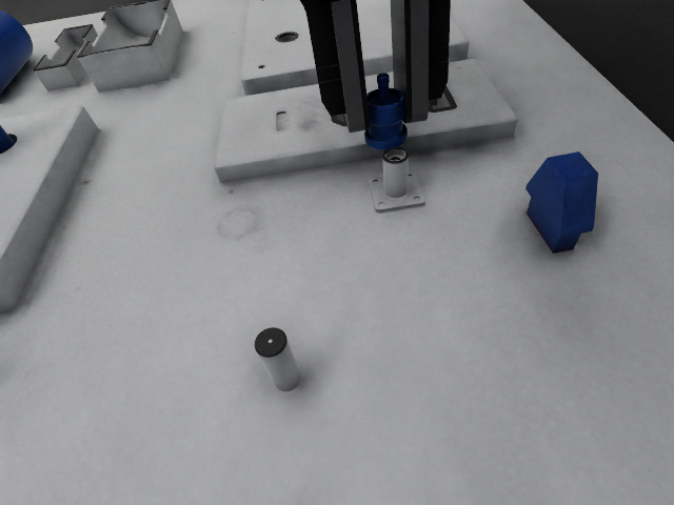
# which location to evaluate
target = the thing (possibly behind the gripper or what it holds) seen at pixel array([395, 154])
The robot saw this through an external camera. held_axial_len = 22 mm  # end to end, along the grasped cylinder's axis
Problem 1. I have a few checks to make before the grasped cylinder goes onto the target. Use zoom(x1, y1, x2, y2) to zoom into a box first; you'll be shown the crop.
zoom(340, 40, 480, 180)
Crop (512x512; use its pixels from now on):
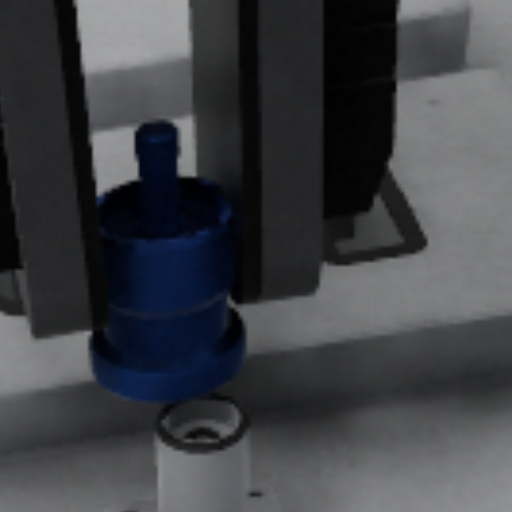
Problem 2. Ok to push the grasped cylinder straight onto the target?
No. Swing the grasped cylinder's top 4° to the near side, pivoting on its leading end. Shift the grasped cylinder 2.9 mm right and 7.3 mm to the near side. Then slide it straight on.
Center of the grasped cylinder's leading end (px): (168, 363)
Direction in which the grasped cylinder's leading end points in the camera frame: [0.12, 0.69, 0.71]
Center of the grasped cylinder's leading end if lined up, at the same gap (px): (201, 409)
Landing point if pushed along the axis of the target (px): (168, 372)
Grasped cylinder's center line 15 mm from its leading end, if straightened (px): (163, 216)
